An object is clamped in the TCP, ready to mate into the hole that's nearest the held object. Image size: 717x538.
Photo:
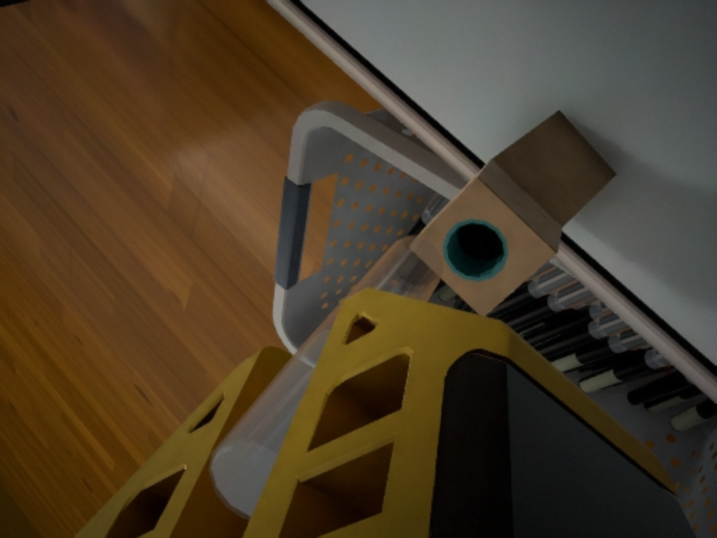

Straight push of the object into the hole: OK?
Not yet. Move the object 8.7 mm right and 2.8 mm down in the image. Then push it straight in.
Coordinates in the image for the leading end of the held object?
[417, 260]
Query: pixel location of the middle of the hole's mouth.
[475, 250]
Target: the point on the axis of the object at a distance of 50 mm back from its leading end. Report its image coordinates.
[328, 379]
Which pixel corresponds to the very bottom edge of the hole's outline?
[473, 277]
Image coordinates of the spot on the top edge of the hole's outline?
[476, 222]
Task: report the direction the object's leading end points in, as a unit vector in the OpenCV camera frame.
[0.32, -0.33, 0.89]
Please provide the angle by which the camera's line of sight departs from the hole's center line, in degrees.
20 degrees
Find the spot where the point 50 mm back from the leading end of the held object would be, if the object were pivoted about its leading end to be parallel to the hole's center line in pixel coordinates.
[326, 378]
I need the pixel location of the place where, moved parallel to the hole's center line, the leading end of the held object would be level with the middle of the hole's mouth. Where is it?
[436, 234]
